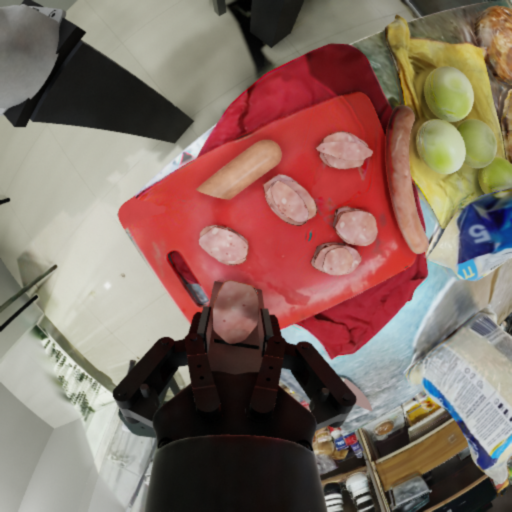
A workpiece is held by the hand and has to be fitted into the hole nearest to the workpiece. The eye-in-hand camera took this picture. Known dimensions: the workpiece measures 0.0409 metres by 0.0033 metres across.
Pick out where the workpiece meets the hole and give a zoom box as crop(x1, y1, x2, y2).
crop(180, 250, 310, 380)
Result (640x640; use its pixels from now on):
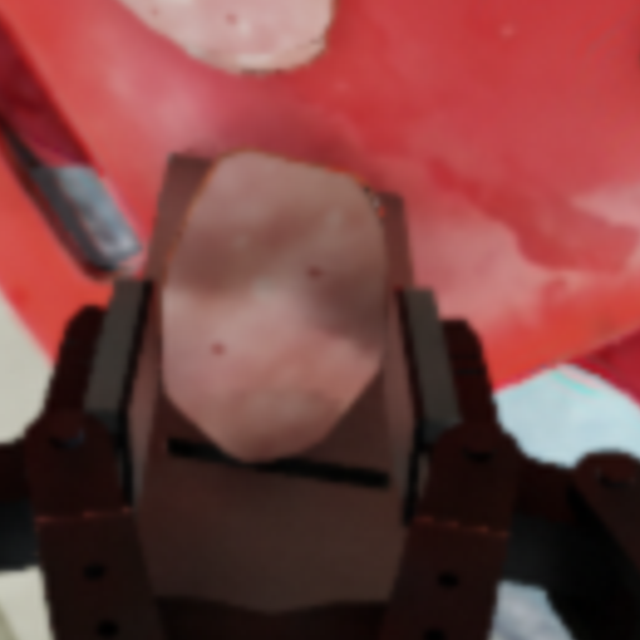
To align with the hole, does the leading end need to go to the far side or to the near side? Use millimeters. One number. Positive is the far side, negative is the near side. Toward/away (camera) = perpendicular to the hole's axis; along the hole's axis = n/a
1.7
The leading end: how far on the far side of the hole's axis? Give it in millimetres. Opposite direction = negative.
-1.7
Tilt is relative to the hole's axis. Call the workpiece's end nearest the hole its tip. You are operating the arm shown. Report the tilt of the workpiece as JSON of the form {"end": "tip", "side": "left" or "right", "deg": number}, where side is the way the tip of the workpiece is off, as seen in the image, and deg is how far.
{"end": "tip", "side": "right", "deg": 13}
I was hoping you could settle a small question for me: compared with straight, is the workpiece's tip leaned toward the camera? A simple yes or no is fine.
No
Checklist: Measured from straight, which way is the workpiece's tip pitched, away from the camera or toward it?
The tip is pitched 3° away from the camera.
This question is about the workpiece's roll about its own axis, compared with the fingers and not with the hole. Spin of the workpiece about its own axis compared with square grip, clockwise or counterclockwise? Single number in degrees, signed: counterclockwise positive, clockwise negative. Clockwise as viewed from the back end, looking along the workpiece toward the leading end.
19
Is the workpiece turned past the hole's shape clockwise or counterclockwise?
counterclockwise
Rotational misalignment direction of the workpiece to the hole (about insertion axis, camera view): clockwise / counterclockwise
counterclockwise
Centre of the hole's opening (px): (278, 464)
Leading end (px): (282, 454)
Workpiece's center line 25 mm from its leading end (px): (276, 347)
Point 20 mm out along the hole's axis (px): (299, 383)
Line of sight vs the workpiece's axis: 48°
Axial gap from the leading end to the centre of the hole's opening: 4.1 mm
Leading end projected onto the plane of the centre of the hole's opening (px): (277, 470)
